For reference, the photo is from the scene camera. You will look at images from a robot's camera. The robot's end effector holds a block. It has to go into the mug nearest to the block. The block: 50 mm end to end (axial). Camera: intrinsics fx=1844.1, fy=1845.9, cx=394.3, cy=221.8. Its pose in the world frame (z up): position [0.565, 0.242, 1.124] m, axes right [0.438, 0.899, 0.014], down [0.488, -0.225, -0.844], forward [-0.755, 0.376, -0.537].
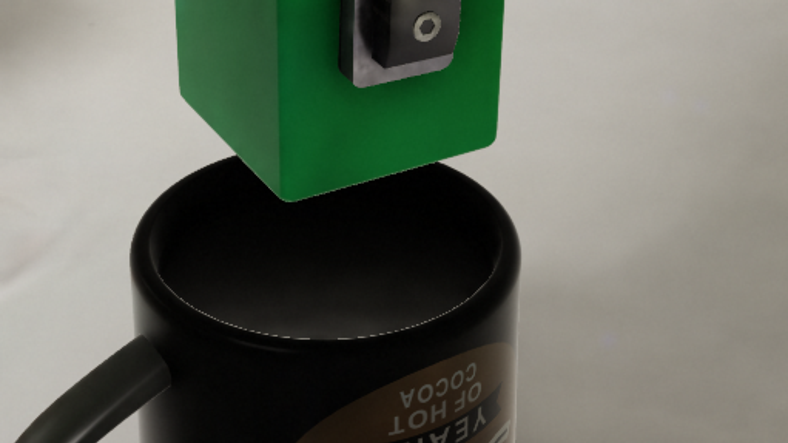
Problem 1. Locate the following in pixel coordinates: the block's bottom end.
(335, 121)
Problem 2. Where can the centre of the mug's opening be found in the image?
(326, 235)
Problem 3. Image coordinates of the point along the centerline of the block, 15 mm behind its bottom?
(335, 57)
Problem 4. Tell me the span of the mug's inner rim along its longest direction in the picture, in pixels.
350
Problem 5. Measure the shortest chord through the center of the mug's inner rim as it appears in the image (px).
190
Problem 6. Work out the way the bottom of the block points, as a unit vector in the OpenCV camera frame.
[-0.02, 0.84, 0.54]
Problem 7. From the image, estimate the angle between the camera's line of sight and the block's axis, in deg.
60
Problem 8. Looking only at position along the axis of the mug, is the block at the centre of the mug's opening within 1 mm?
No
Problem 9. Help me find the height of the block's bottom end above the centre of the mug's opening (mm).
34.6
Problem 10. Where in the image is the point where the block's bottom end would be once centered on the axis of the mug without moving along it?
(325, 98)
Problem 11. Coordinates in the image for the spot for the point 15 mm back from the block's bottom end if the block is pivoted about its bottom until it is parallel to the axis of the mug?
(334, 57)
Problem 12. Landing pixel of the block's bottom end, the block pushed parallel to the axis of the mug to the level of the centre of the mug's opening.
(335, 260)
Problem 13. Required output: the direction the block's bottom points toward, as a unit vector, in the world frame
[-0.01, -0.01, -1.00]
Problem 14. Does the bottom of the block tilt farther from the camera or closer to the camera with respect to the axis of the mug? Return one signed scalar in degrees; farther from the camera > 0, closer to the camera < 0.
0
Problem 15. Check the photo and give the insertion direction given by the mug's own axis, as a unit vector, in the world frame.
[0.00, 0.00, -1.00]
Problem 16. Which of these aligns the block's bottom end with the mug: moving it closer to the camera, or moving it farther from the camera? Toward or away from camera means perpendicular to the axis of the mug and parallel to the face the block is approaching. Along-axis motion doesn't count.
Farther
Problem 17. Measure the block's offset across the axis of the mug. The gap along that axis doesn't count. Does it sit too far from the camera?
No.
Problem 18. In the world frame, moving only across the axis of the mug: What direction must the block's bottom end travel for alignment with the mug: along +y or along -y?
+y
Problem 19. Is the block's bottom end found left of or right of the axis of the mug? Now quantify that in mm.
2.1 mm right
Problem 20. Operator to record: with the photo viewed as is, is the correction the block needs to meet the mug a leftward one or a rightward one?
Leftward
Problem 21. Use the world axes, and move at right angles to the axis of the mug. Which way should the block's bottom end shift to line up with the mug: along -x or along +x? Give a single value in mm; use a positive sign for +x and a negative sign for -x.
-10.2
